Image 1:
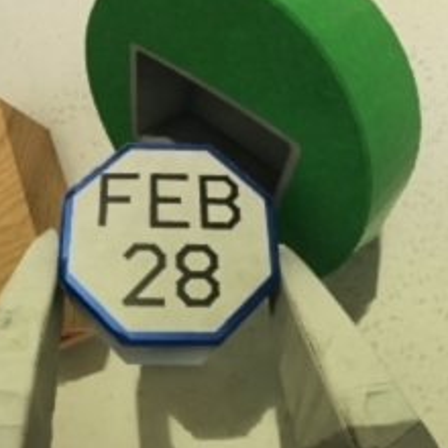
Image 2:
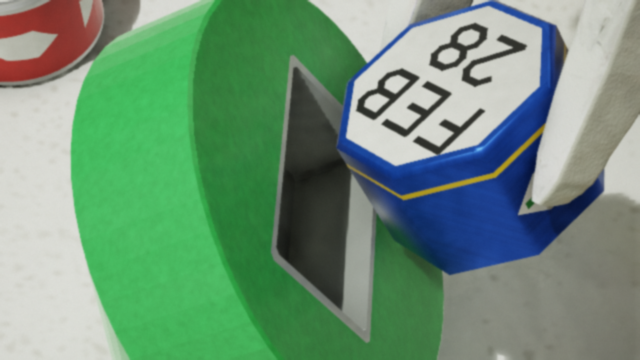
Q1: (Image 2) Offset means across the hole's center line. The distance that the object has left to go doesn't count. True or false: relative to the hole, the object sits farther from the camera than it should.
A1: True
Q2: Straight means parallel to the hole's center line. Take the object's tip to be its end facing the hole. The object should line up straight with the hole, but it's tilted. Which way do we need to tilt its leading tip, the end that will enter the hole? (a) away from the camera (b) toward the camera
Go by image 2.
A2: a
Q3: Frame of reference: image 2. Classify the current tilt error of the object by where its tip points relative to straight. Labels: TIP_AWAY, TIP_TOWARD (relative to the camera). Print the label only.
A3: TIP_TOWARD
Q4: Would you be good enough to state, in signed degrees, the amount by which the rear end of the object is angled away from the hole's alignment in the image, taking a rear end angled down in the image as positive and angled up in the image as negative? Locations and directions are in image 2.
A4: +4.8°
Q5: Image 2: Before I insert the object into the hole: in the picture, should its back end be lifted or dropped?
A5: Lifted
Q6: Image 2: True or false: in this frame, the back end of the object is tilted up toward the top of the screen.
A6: False
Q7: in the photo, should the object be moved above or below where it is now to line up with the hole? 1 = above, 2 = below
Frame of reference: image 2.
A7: 2
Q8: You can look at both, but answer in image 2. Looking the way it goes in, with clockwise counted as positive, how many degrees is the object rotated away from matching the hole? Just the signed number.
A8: +7.4
